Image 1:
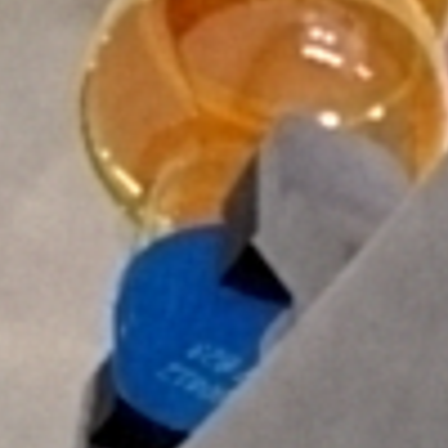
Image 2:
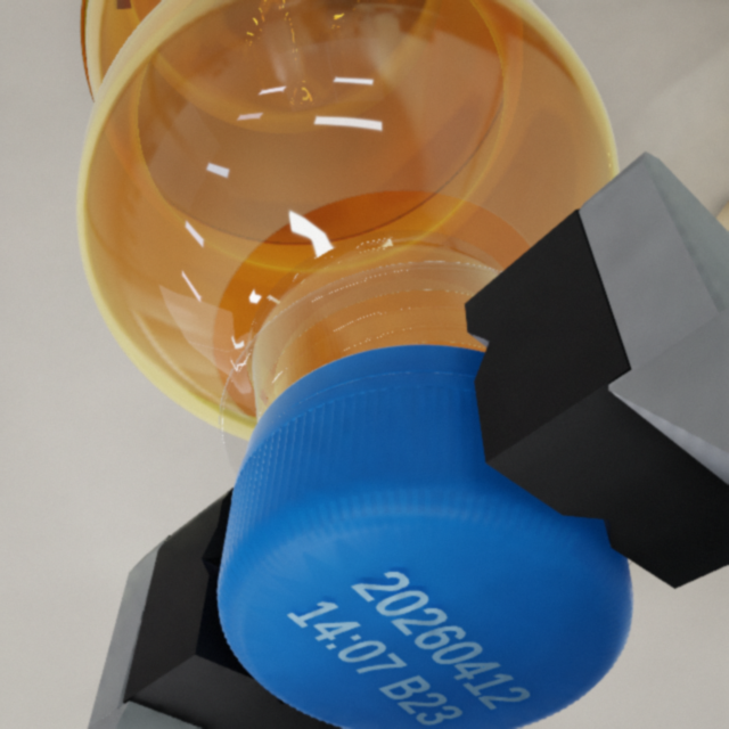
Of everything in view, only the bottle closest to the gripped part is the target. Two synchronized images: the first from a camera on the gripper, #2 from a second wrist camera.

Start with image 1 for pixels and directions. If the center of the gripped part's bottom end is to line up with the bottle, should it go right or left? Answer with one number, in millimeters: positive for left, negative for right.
0
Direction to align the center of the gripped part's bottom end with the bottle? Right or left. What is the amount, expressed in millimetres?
0 mm
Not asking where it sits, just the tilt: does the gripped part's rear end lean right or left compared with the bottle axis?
Right
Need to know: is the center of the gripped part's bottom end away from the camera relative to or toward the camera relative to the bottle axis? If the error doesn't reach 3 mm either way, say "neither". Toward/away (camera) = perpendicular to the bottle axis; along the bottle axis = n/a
neither
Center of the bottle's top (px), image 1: (226, 267)
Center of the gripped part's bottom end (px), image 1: (222, 293)
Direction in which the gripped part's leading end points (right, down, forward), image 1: [-0.01, -0.57, 0.82]
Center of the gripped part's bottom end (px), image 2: (421, 482)
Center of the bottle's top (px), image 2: (413, 444)
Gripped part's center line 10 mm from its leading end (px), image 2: (421, 588)
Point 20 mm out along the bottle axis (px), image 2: (475, 668)
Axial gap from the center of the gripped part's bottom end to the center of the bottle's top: 4 mm
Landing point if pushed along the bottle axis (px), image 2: (410, 442)
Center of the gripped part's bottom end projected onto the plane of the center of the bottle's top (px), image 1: (228, 269)
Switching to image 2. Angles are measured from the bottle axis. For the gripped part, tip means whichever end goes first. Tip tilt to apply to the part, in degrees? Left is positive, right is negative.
+11.1°
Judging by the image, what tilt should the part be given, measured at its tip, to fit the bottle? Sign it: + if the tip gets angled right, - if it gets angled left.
-11.1°
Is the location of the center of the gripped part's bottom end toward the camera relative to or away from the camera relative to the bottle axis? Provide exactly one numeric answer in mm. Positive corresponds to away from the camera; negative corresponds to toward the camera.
0
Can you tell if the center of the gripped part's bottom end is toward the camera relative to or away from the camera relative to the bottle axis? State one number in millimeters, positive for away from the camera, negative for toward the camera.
0
